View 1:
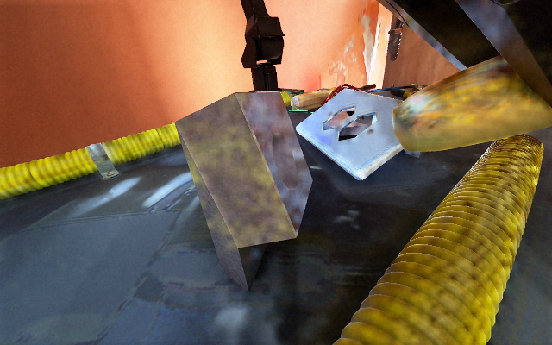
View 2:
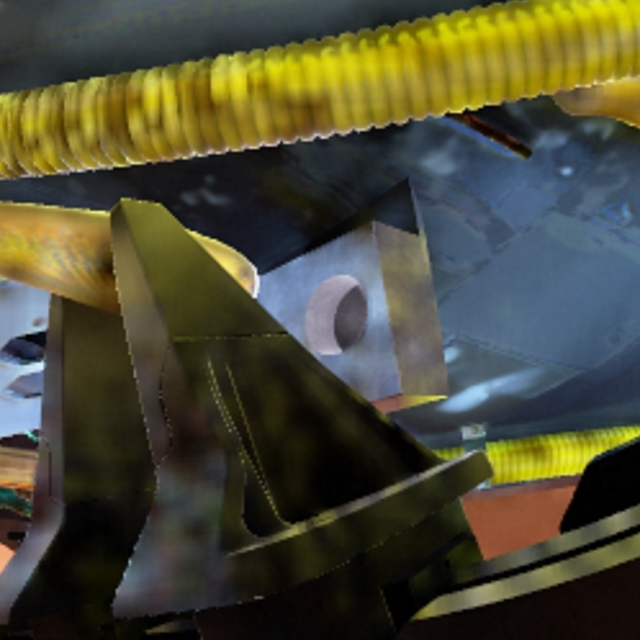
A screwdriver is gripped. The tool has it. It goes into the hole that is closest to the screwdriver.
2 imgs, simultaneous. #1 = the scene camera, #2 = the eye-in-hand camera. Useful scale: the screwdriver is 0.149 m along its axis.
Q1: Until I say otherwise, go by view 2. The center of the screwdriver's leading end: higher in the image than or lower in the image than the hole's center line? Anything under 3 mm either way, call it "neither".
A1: neither
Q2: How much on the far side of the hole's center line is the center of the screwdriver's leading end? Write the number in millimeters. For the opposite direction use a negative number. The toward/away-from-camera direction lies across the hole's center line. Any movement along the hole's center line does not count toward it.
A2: -2.8
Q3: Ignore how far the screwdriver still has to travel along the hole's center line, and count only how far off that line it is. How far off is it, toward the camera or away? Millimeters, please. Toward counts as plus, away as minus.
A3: +2.8 mm
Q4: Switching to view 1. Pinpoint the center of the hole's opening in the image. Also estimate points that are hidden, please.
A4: (285, 160)
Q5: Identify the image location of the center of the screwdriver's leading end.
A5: (393, 131)
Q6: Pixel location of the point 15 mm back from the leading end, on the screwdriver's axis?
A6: (454, 112)
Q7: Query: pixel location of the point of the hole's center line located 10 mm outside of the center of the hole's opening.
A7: (311, 152)
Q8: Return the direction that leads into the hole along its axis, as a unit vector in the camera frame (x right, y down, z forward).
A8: [-0.89, 0.27, 0.36]
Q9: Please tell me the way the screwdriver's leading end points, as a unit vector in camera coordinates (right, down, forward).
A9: [-0.89, 0.28, 0.36]
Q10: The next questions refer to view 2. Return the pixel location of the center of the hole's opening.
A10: (334, 314)
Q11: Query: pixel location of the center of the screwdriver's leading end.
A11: (244, 289)
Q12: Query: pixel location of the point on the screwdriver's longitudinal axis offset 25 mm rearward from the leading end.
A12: (154, 271)
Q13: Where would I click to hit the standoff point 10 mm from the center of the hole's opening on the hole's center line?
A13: (309, 310)
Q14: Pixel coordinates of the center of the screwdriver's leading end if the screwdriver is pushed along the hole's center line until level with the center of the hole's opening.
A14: (344, 308)
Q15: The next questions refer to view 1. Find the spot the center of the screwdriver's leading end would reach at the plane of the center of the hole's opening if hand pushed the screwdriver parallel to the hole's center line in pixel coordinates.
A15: (284, 165)
